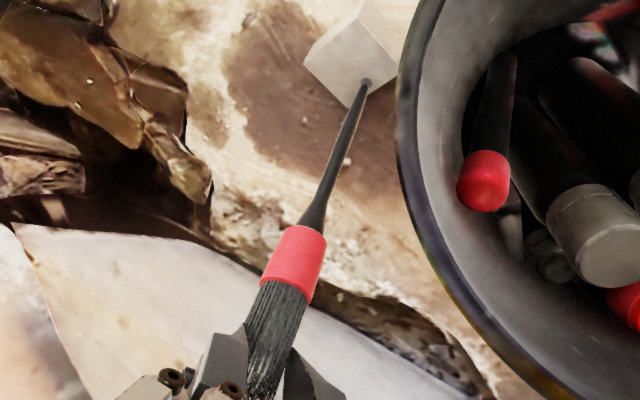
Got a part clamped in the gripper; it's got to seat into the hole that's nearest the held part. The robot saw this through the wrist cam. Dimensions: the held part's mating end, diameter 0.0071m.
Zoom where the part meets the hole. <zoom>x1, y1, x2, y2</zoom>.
<zoom>310, 30, 410, 130</zoom>
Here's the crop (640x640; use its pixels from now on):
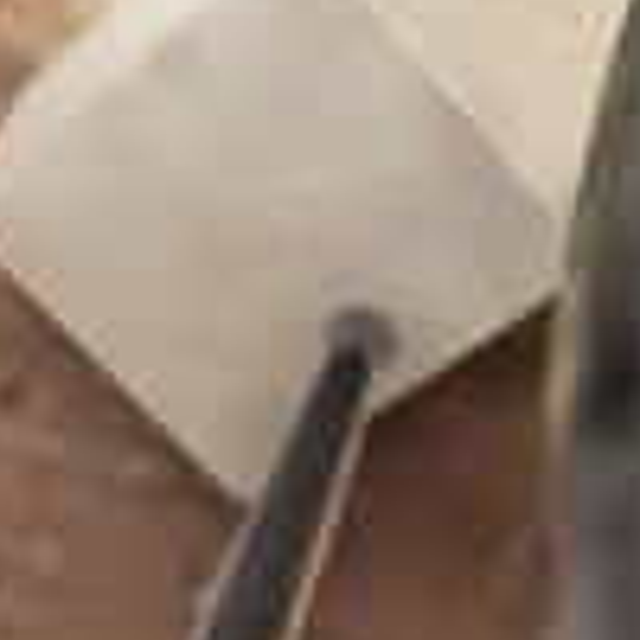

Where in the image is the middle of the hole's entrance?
(359, 341)

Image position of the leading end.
(353, 356)

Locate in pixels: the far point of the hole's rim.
(347, 372)

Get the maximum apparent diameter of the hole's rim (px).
80 px

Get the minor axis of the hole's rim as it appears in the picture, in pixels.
67 px

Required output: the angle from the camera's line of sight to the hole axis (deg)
36 degrees

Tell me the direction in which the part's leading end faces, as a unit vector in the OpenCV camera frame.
[0.28, -0.72, 0.63]

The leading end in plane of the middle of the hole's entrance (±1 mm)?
Yes

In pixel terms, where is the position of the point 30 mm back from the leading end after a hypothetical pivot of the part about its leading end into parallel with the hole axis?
(279, 549)

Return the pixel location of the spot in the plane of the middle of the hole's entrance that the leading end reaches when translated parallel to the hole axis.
(354, 355)

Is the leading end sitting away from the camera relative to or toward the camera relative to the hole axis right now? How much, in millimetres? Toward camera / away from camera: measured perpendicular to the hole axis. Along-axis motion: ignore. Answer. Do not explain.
Away, 2 mm

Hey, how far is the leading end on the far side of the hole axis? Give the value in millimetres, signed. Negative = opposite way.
2
